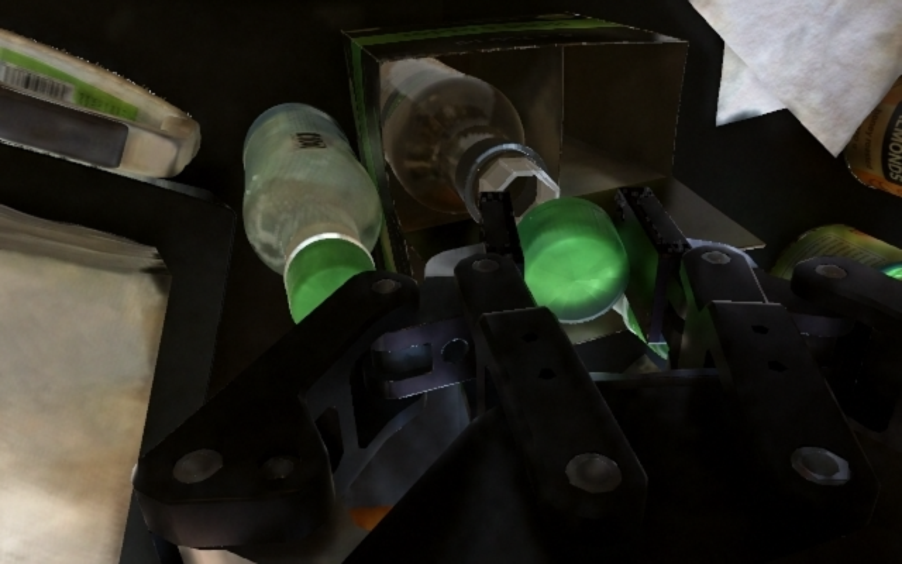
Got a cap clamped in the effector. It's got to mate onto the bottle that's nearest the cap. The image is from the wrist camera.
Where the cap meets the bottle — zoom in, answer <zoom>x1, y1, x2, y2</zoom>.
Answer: <zoom>440, 150, 630, 340</zoom>
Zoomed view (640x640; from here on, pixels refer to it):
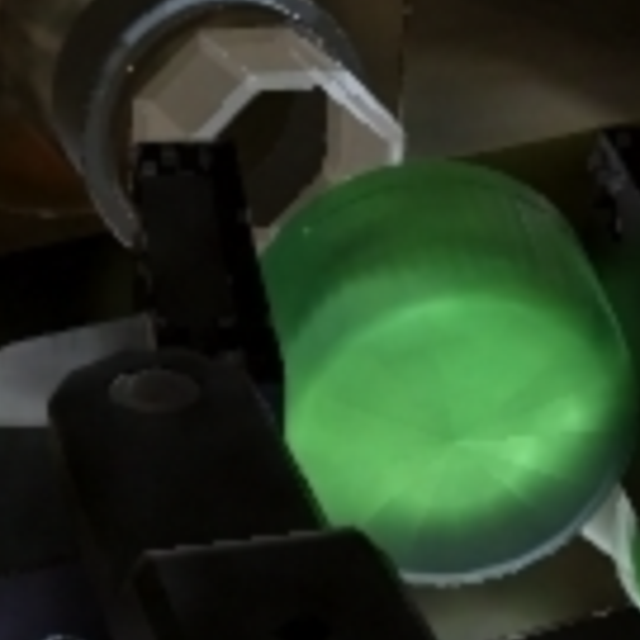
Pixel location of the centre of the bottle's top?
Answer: [291, 187]
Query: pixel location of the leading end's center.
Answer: [415, 319]
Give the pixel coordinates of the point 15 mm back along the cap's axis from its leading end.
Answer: [450, 426]
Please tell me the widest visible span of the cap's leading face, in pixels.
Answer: 357 px
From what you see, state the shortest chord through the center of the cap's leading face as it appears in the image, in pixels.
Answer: 301 px
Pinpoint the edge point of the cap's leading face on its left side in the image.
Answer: [240, 315]
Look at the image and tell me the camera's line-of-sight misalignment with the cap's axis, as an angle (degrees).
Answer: 31 degrees
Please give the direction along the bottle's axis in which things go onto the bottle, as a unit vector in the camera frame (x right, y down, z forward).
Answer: [-0.26, -0.41, 0.87]
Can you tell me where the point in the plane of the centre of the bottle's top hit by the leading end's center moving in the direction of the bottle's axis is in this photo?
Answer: [298, 214]
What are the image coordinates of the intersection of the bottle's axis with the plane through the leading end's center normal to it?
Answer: [409, 289]
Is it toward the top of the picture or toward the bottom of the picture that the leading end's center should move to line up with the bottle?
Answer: up
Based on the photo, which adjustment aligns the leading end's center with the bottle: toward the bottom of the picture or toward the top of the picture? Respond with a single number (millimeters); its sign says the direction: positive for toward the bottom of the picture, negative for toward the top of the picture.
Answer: -2
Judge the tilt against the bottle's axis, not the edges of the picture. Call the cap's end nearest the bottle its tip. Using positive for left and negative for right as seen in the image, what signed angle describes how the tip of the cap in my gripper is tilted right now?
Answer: -14°
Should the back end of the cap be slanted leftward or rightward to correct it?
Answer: It should be slanted rightward.
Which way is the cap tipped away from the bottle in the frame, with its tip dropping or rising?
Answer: rising
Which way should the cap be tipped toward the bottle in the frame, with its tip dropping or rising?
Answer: dropping
